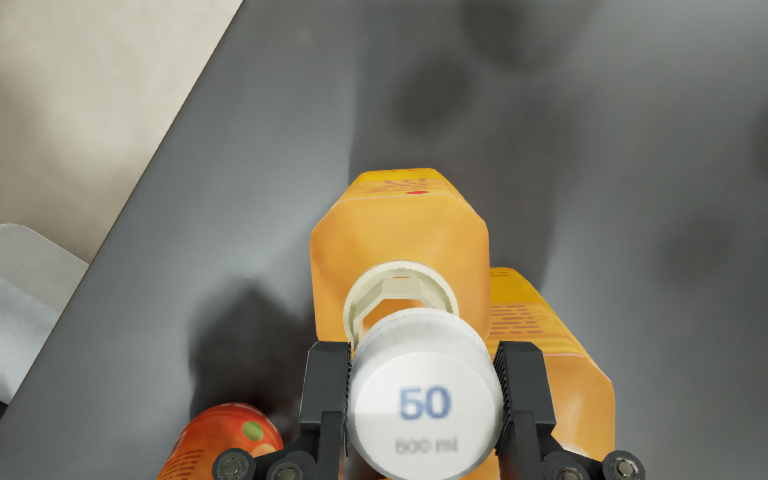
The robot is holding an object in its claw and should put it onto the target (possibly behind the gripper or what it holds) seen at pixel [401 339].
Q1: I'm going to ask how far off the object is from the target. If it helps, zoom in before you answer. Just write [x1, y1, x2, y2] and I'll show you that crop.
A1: [330, 230, 540, 440]
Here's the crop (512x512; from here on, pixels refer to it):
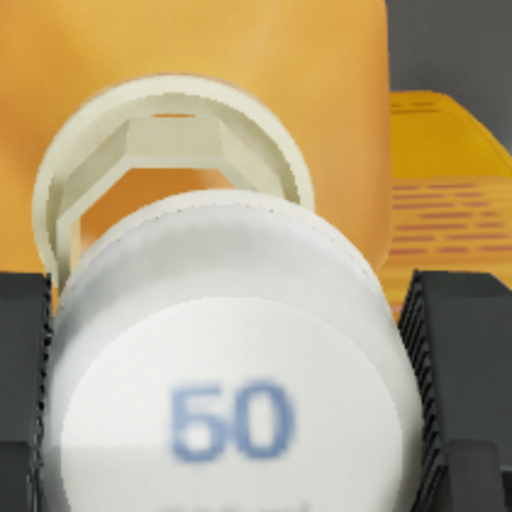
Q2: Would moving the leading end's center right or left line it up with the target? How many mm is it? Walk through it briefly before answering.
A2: Leading end at (222,353), target at (173,267)
Gap along the axis ≈ 19.2 mm
Pushed straight on, it lands at (216,282)
Its miss has a component of 42.3 px right
Scale that way ≈ 9.41 px/mm
Offset = 42.3 / 9.41 = 4.5 mm
=> 4.5 mm left
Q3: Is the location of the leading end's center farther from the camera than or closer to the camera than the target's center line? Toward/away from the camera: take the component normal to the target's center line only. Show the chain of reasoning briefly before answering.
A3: Leading end at (222,353), target at (173,267)
Gap along the axis ≈ 19.2 mm
Pushed straight on, it lands at (216,282)
Its miss has a component of 16.1 px farther from the camera
Scale that way ≈ 8.96 px/mm
Offset = 16.1 / 8.96 = 1.8 mm
=> farther
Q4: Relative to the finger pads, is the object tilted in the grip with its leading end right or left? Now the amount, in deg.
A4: 1° right
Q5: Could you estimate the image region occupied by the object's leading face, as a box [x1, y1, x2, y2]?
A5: [50, 188, 394, 510]
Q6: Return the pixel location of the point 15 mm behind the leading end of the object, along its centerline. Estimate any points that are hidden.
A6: (228,425)
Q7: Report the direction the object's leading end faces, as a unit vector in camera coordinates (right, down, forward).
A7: [0.02, -0.19, 0.98]
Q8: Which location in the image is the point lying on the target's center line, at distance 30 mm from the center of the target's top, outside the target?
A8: (173,384)
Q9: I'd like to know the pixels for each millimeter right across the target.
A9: 9.4
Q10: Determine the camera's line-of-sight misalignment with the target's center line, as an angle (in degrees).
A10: 20
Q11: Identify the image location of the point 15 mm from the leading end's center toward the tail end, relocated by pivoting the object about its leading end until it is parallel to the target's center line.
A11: (227,423)
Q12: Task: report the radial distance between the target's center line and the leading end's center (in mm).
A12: 4.8
